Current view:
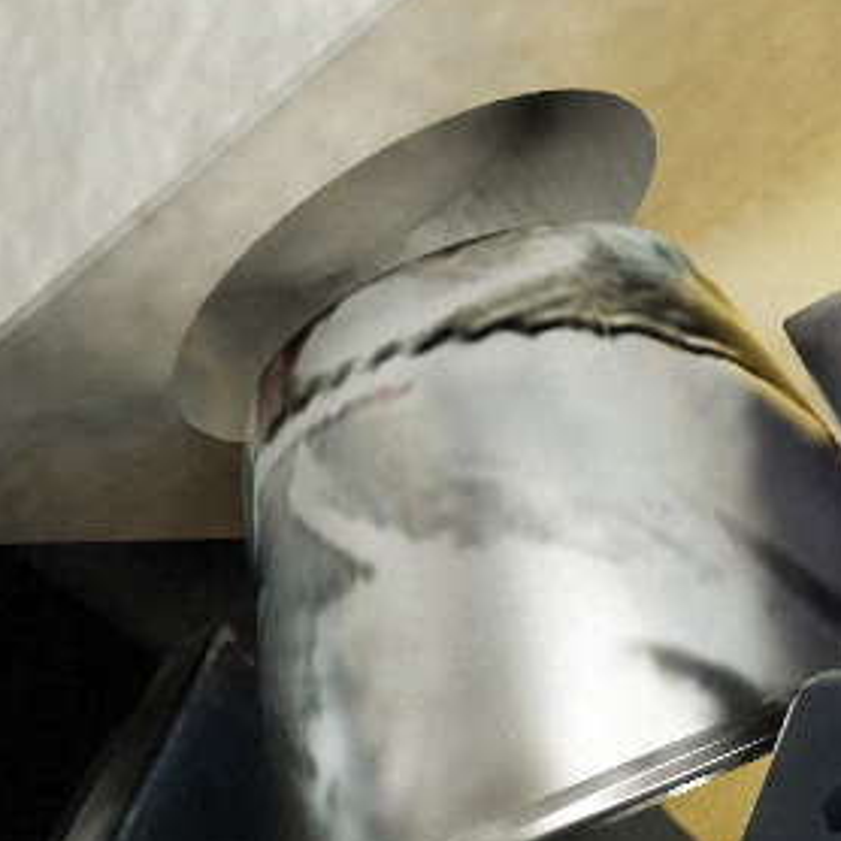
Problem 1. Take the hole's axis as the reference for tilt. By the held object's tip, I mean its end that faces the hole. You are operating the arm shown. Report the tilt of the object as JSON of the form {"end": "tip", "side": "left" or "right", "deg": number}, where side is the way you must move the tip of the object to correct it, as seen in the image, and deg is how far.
{"end": "tip", "side": "left", "deg": 11}
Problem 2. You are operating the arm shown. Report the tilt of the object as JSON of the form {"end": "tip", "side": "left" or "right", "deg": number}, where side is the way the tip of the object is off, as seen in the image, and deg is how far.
{"end": "tip", "side": "right", "deg": 11}
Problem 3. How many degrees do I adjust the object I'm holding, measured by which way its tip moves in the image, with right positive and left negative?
-11°
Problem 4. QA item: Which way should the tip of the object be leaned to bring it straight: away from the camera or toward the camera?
The tip should be leaned 4° toward the camera.
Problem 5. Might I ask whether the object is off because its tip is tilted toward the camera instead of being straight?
No
